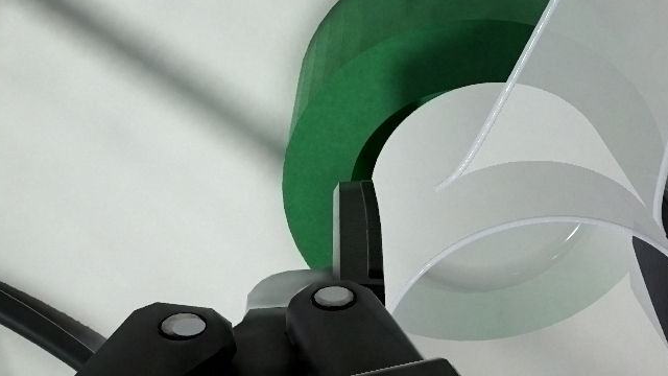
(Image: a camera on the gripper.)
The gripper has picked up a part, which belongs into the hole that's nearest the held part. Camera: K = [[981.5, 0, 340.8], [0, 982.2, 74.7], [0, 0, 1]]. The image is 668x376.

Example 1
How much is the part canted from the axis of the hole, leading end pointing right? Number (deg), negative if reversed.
-4
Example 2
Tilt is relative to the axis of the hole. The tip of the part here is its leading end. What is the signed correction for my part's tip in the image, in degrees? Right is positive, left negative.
4°
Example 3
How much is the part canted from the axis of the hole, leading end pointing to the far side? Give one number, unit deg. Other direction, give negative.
1
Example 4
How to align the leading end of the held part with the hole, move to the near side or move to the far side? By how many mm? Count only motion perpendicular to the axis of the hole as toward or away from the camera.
far side, 4.3 mm
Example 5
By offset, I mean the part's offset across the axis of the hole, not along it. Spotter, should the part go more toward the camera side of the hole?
No
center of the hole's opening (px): (472, 195)
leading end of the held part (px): (487, 183)
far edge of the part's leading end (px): (501, 276)
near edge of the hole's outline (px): (455, 88)
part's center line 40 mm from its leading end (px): (531, 323)
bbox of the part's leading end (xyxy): [372, 79, 602, 277]
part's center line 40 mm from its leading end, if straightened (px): (512, 330)
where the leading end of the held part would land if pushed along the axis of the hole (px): (486, 174)
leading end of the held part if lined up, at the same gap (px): (473, 204)
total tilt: 4°
